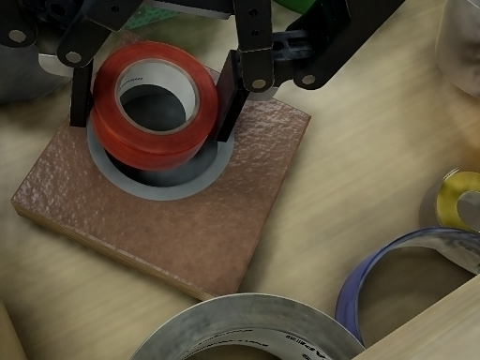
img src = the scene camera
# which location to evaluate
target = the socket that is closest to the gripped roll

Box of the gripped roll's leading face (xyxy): [90, 65, 208, 171]
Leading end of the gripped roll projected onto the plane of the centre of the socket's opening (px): (150, 120)
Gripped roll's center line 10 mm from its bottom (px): (154, 105)
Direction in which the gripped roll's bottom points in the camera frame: [-0.30, 0.34, 0.89]
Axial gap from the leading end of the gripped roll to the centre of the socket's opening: 4.5 mm
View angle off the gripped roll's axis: 28.0°
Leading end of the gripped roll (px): (151, 116)
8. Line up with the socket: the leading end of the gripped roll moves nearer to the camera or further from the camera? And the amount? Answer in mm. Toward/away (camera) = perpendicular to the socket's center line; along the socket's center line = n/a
5.2 mm nearer
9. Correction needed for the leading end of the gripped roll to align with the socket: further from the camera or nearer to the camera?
Nearer
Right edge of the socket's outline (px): (221, 137)
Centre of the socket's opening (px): (162, 132)
